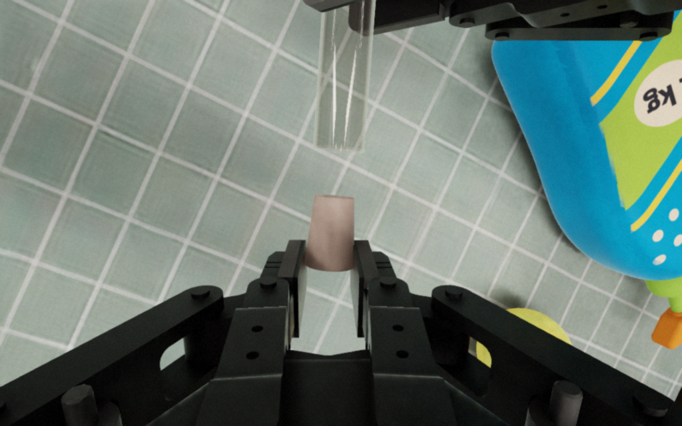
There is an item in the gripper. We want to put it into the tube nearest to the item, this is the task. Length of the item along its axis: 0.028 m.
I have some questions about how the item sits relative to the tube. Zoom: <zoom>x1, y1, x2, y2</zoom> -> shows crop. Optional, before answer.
<zoom>250, 100, 430, 280</zoom>
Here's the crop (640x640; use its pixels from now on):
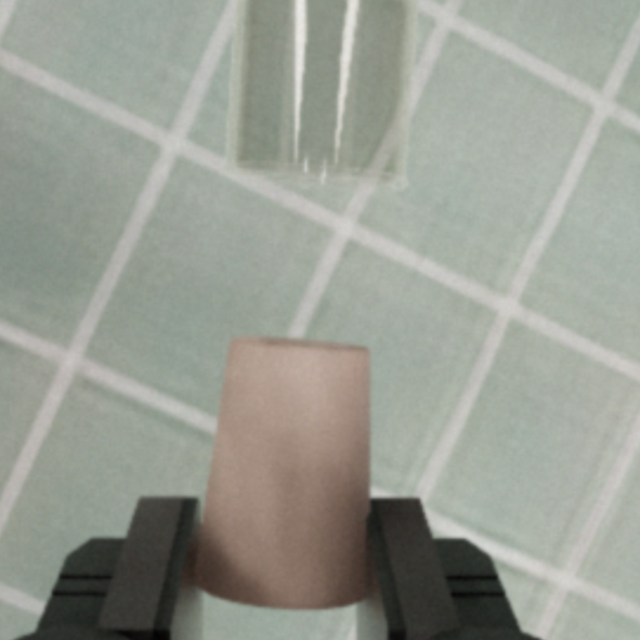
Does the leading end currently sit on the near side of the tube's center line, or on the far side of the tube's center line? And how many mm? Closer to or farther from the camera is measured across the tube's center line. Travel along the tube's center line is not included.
Can't tell exactly from this view: probably between 9.0 mm to the near side and 10.0 mm to the far side. A closer look or another angle would help.
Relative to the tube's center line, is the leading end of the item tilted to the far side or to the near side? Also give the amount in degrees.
1° to the far side
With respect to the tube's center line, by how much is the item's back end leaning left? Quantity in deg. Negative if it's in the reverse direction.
0
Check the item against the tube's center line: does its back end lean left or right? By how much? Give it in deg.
0°
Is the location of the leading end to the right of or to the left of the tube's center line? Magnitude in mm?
0.3 mm left
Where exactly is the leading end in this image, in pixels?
(300, 341)
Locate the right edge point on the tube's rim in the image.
(394, 189)
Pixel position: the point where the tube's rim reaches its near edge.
(314, 178)
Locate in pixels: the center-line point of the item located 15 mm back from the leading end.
(290, 477)
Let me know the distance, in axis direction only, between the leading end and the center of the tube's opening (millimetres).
17.0
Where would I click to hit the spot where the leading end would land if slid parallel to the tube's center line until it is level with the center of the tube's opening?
(311, 185)
